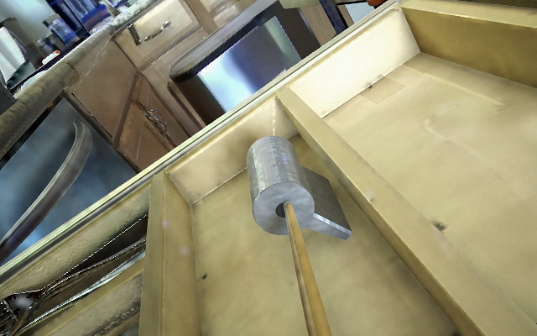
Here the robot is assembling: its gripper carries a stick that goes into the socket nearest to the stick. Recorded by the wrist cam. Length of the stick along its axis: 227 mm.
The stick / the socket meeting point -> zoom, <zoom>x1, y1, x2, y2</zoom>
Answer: <zoom>250, 140, 350, 240</zoom>
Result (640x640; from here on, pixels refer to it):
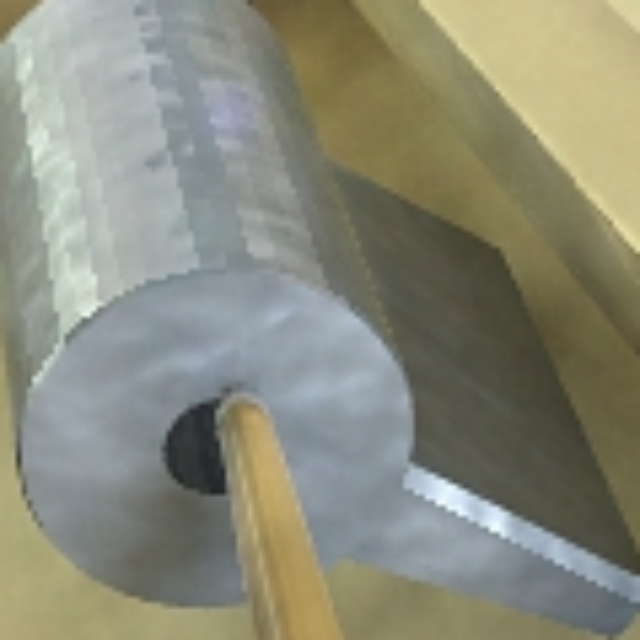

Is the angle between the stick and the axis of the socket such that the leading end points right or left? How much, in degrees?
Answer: right, 0.5°

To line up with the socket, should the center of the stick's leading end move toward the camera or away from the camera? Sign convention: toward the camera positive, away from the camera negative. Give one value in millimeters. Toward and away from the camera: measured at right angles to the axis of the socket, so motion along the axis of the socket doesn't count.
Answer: -3.8

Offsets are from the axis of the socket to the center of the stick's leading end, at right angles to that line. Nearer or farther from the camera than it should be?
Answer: nearer
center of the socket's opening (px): (217, 447)
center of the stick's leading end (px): (241, 413)
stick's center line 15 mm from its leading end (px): (274, 548)
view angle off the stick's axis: 32.2°
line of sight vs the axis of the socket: 33.9°
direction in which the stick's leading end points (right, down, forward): [-0.09, -0.45, 0.89]
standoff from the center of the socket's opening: 2.6 mm
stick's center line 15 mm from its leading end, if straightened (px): (277, 551)
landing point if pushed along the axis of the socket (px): (236, 391)
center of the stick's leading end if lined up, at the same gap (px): (223, 469)
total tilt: 1.2°
